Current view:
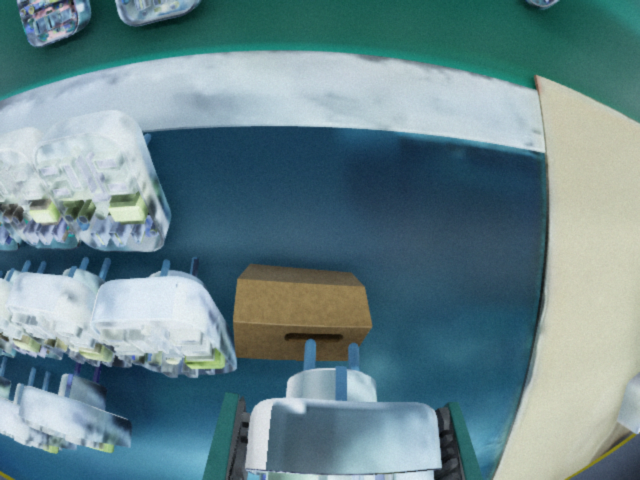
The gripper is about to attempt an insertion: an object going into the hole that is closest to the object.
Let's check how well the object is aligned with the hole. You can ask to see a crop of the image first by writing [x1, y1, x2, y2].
[180, 220, 440, 480]
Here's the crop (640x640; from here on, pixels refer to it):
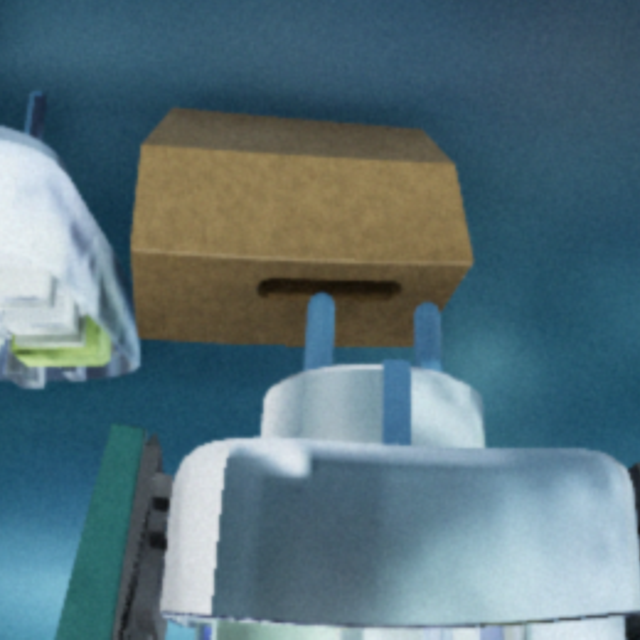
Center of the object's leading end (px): (375, 299)
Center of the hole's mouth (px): (330, 290)
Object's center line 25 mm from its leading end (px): (373, 433)
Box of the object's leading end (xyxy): [310, 288, 439, 309]
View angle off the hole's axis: 63°
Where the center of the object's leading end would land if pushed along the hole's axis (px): (373, 281)
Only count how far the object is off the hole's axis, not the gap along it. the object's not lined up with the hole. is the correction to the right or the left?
to the left
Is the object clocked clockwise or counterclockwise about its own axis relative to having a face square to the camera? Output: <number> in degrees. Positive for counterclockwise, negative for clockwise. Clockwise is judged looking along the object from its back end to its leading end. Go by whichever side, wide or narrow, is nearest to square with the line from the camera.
-11
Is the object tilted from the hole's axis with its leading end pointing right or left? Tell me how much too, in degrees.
6° right
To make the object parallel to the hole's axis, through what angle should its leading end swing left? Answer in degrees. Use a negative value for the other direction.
+6
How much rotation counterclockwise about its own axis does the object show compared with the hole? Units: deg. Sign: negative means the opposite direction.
+2
